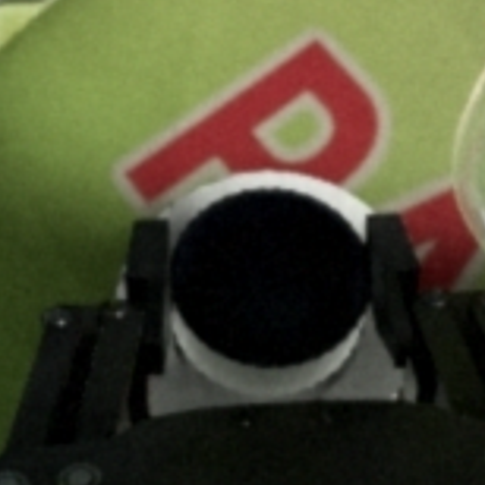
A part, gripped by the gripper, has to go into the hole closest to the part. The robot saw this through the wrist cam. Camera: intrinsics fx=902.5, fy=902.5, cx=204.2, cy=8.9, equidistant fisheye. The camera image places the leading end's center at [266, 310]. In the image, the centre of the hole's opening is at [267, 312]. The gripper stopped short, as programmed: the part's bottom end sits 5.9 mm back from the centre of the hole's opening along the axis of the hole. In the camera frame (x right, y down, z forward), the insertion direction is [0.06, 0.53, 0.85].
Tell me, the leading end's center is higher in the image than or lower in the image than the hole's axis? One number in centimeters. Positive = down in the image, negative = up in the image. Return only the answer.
0.1
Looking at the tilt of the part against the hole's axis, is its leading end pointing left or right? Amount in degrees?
3° left
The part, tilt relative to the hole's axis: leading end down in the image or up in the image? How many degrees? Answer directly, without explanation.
11° down
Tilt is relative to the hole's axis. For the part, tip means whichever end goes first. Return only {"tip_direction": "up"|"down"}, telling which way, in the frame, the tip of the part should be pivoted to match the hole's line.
{"tip_direction": "up"}
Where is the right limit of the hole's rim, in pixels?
[366, 308]
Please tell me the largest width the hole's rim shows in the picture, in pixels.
199
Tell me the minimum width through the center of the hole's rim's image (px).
190
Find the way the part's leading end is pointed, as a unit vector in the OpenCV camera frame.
[0.01, 0.68, 0.74]
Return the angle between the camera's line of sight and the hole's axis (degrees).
12
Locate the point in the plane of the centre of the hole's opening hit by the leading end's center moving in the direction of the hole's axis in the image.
[266, 316]
